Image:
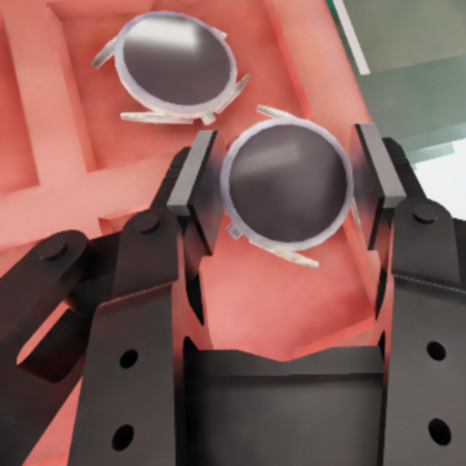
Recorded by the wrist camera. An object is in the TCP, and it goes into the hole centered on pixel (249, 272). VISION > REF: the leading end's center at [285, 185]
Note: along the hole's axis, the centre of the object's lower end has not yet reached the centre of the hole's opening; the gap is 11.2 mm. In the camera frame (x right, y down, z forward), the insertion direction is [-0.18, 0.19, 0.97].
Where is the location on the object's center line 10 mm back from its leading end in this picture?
[289, 182]
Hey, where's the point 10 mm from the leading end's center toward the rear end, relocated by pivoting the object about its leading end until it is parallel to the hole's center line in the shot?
[290, 180]
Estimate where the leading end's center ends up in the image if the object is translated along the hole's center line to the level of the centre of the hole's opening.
[281, 191]
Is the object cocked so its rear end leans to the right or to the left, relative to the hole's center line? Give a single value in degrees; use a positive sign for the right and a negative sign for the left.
-2.2
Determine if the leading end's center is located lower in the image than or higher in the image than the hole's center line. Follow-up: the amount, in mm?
higher, 31.7 mm
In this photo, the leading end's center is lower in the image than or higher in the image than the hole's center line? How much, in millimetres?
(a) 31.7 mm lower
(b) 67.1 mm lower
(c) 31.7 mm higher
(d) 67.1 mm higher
c
